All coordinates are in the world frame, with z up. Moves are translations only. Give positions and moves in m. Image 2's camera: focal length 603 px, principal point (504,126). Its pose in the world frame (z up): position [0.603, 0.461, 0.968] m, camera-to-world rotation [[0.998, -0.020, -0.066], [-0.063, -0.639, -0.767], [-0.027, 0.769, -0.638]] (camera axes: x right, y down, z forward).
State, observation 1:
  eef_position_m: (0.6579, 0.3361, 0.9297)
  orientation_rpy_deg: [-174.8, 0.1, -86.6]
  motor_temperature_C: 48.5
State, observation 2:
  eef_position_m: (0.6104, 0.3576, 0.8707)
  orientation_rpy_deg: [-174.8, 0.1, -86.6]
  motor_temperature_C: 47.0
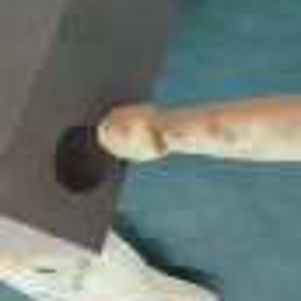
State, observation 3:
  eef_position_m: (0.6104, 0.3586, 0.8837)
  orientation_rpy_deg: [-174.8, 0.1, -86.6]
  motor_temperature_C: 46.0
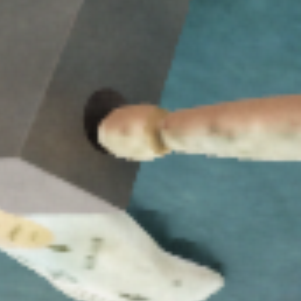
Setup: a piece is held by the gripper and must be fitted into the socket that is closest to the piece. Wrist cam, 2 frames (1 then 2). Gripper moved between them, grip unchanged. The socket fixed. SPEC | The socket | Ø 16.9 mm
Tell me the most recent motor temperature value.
46.0 C
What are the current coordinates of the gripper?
(0.6104, 0.3586, 0.8837)
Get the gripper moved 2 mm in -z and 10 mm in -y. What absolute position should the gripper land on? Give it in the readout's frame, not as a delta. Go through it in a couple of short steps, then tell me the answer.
Now at (0.6104, 0.3586, 0.8837)
Move by (0.0000, -0.0100, -0.0020)
x: 0.6104 + 0.0000 = 0.6104
y: 0.3586 - 0.0100 = 0.3486
z: 0.8837 - 0.0020 = 0.8817
Answer: (0.6104, 0.3486, 0.8817)
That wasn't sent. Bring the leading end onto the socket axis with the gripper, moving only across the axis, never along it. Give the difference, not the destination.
(0.0000, -0.0017, -0.0055)
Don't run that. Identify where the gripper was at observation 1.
(0.6579, 0.3361, 0.9297)
